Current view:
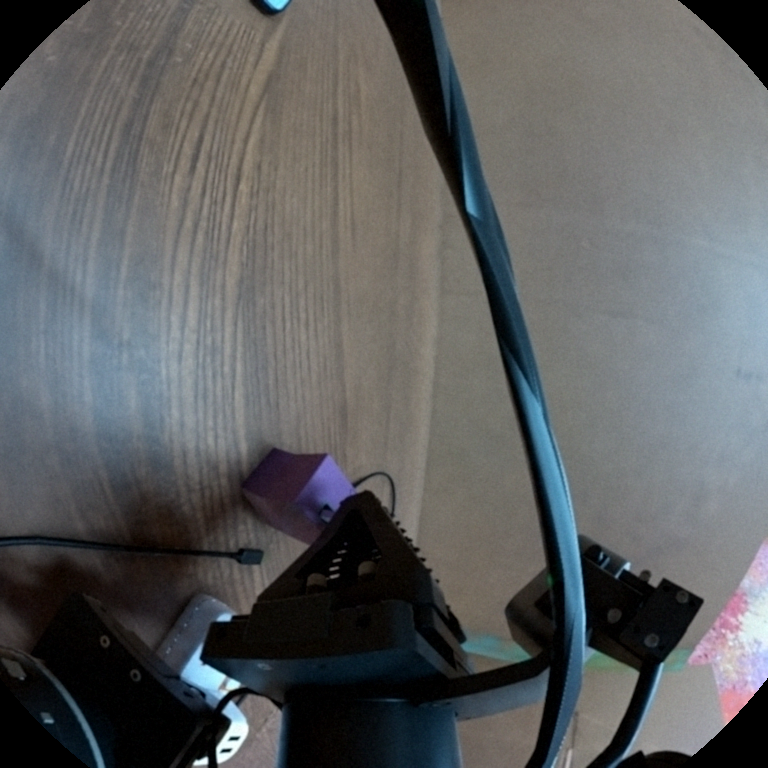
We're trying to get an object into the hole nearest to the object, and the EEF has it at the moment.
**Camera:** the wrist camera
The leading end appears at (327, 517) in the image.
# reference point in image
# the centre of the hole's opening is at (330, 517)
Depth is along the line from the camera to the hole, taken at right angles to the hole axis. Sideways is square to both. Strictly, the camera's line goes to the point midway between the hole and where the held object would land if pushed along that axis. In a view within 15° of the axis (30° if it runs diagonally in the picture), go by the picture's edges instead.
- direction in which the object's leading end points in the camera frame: [-0.82, 0.16, 0.55]
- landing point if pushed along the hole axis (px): (326, 517)
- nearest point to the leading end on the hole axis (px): (331, 517)
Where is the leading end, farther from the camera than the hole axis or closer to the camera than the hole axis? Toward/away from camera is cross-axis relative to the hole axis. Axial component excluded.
closer
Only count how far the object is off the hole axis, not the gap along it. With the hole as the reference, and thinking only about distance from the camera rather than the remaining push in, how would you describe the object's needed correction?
Further from the camera
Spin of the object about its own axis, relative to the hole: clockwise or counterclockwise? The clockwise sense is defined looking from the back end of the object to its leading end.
counterclockwise
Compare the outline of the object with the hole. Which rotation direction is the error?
Counterclockwise
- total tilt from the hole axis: 0°
